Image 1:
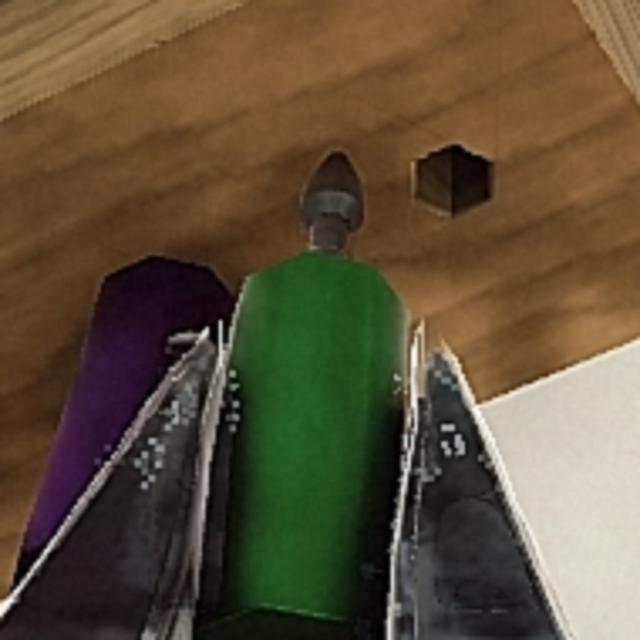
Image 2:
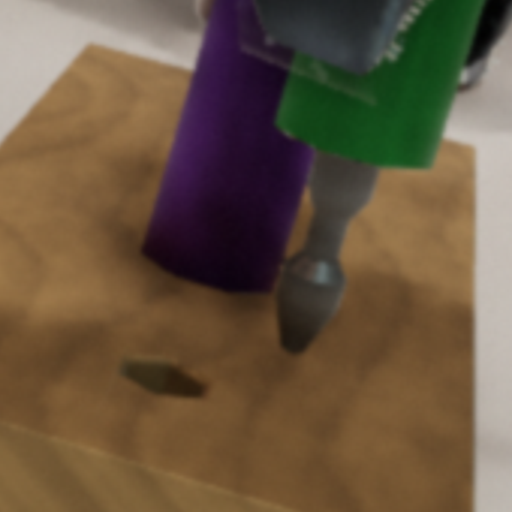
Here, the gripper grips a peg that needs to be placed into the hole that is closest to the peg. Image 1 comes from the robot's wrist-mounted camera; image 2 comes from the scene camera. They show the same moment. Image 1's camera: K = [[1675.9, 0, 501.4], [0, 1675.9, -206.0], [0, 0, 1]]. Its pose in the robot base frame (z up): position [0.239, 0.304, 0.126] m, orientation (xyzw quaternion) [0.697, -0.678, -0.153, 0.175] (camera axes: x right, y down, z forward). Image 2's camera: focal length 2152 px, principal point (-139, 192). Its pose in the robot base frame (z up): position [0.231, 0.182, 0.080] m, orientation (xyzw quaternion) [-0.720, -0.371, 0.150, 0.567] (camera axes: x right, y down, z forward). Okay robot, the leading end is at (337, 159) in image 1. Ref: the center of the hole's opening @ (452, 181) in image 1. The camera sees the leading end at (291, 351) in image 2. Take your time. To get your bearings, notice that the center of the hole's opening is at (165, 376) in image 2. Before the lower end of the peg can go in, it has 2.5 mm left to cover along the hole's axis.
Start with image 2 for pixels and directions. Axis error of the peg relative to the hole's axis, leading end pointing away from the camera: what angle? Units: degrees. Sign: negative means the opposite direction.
-1
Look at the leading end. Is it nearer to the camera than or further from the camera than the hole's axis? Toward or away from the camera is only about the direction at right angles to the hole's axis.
further
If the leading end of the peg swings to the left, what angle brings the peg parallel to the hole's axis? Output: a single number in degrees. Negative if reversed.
0
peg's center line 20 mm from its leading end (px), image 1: (315, 362)
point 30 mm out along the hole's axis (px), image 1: (451, 504)
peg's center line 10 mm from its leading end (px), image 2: (329, 222)
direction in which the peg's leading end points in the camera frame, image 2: [-0.21, 0.93, 0.30]
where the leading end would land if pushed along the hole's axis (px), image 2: (281, 383)
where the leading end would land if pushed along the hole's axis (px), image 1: (339, 137)
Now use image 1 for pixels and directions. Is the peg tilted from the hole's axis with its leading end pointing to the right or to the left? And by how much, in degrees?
1° right
